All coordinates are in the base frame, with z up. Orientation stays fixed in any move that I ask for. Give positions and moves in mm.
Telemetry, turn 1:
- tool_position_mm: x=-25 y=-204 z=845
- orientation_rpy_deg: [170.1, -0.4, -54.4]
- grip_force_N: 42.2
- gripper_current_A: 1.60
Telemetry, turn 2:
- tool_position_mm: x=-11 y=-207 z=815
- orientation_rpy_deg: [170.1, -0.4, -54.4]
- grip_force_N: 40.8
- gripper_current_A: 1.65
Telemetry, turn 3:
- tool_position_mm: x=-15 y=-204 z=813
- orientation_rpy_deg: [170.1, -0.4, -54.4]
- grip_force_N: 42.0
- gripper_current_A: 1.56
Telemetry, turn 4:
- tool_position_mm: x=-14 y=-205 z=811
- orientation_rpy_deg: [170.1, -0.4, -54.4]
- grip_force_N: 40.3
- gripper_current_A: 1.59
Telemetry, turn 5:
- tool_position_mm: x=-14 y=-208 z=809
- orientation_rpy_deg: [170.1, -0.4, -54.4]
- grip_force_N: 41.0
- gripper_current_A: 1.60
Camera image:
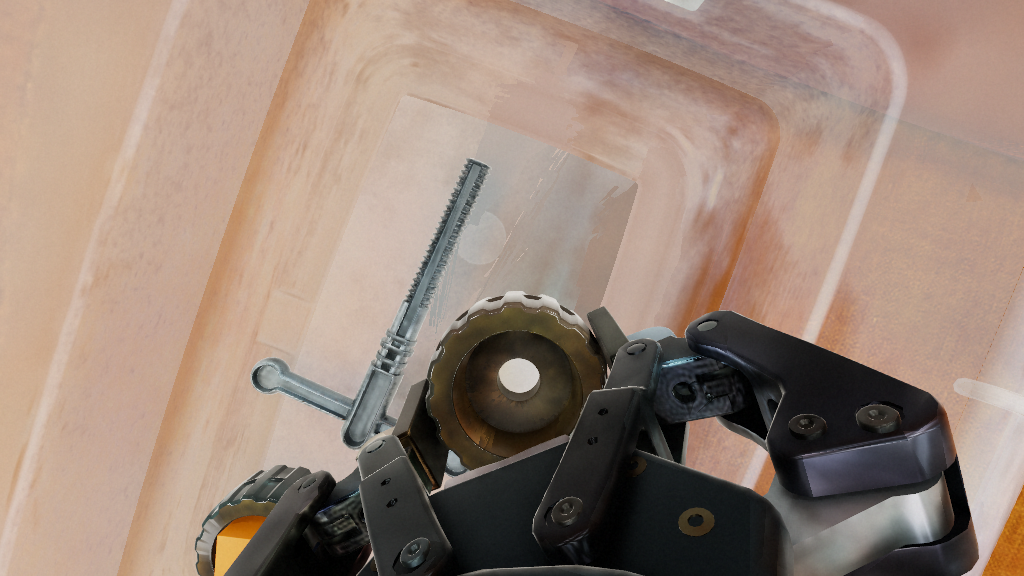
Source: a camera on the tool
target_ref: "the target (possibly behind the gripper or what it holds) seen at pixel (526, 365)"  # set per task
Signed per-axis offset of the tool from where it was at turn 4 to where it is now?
x=0 y=-3 z=-2

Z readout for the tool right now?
809 mm
